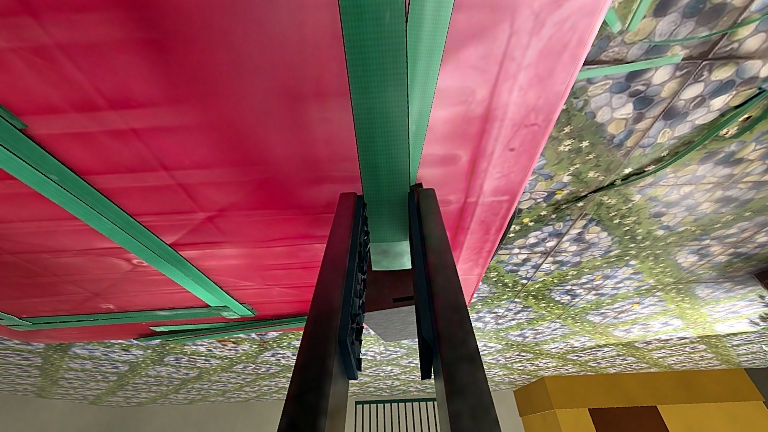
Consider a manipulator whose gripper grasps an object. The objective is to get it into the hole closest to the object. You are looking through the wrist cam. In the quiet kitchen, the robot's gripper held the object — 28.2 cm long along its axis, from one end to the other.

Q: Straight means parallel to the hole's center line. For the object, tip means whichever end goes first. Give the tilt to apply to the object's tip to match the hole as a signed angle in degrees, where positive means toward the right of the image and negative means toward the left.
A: +12°
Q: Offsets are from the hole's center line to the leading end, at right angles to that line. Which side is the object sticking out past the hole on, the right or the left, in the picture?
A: left
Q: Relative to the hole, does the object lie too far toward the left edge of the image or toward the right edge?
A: It lies too far toward the left edge.
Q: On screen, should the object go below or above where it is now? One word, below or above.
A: below
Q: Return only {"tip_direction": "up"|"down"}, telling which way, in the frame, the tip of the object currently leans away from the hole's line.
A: {"tip_direction": "down"}
